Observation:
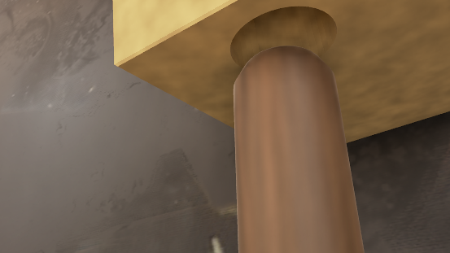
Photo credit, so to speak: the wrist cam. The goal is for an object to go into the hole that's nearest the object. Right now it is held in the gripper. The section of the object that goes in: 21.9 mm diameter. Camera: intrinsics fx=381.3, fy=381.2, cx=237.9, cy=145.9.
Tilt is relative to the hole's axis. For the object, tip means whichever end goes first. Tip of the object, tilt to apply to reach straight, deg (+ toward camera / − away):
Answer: 7°
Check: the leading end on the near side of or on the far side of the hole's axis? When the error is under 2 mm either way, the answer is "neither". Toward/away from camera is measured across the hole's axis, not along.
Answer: Far side
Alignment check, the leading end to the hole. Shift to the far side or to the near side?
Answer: Near side
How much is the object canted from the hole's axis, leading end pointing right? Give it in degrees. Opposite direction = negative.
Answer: 5
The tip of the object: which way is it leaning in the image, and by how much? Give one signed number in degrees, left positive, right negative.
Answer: -5°
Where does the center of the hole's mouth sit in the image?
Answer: (283, 44)
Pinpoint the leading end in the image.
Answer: (282, 70)
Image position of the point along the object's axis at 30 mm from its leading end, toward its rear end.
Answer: (294, 198)
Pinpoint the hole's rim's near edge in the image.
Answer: (276, 9)
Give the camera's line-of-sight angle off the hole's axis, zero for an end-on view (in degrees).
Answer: 56°
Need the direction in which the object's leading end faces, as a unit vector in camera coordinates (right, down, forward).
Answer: [-0.02, -0.89, 0.46]
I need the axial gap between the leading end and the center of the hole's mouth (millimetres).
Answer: 3.3 mm
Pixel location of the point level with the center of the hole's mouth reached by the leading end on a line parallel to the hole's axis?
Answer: (279, 57)
